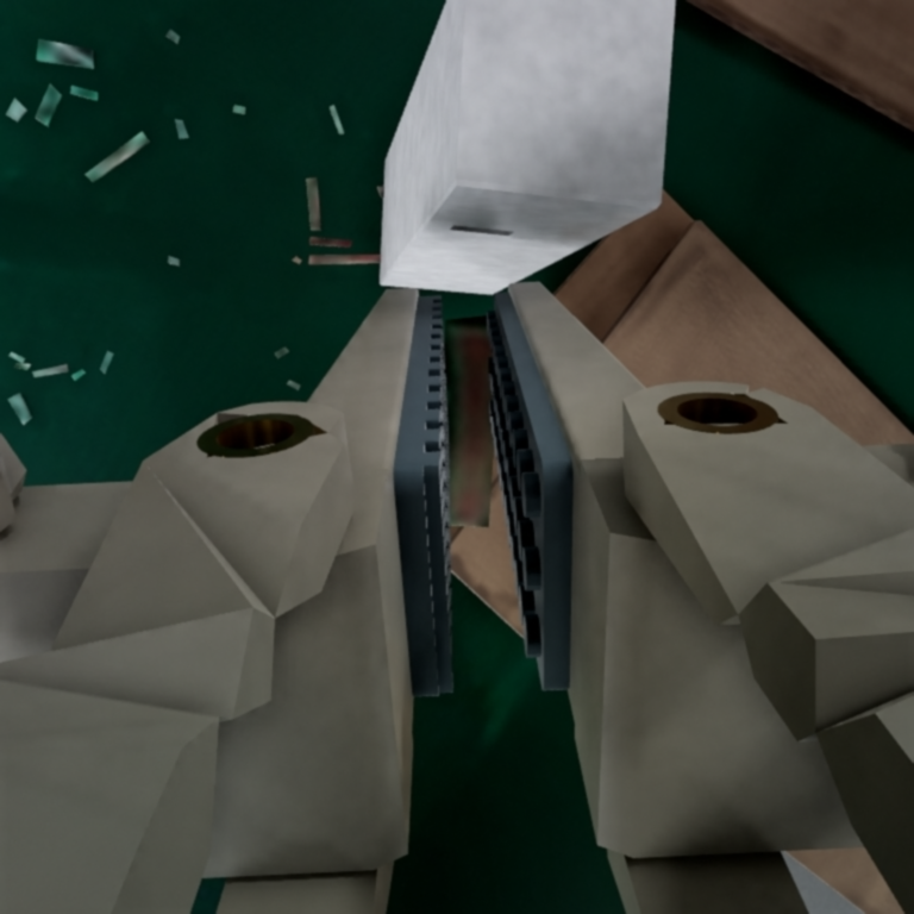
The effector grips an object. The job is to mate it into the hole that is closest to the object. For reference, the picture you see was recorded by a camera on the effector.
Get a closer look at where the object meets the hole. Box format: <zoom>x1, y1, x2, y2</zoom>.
<zoom>320, 190, 680, 550</zoom>
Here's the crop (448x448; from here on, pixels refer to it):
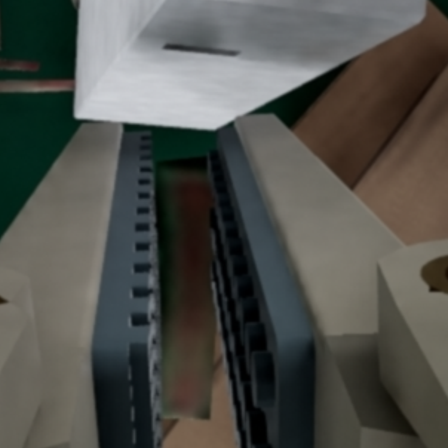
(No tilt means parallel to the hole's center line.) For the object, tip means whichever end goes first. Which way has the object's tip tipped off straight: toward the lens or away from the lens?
Away from the lens, by 6°.
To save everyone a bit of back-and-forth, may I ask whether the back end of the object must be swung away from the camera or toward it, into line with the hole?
Away
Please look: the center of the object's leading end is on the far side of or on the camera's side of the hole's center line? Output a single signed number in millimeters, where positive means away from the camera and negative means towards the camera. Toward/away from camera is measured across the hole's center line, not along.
0.0
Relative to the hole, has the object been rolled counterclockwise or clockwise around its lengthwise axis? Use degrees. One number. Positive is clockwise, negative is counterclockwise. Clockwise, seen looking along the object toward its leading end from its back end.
-12
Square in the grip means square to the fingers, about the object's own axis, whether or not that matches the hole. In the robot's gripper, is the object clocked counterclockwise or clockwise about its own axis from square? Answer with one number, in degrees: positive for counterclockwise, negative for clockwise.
-1
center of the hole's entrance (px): (201, 50)
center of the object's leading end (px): (192, 153)
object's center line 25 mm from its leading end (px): (180, 377)
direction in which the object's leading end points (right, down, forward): [0.05, -1.00, 0.03]
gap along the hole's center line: 11.4 mm
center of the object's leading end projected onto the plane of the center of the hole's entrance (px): (197, 50)
